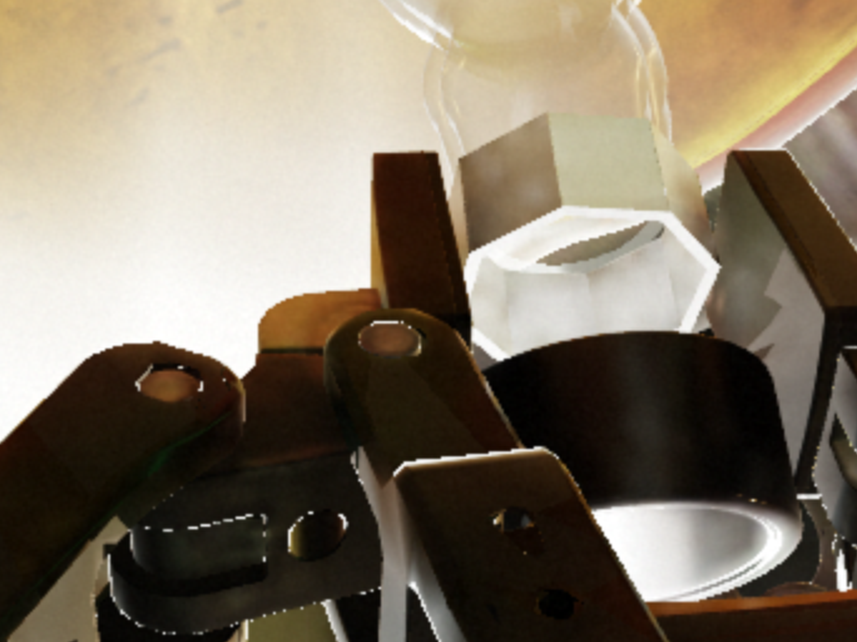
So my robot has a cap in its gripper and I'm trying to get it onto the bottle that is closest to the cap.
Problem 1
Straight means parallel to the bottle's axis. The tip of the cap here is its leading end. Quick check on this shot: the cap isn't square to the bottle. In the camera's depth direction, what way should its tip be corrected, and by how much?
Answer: Away from the camera, 9°

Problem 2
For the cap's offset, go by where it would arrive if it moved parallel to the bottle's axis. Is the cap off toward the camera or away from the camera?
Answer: toward the camera

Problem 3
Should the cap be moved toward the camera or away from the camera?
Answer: away from the camera

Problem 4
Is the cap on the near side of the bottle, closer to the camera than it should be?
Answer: Yes
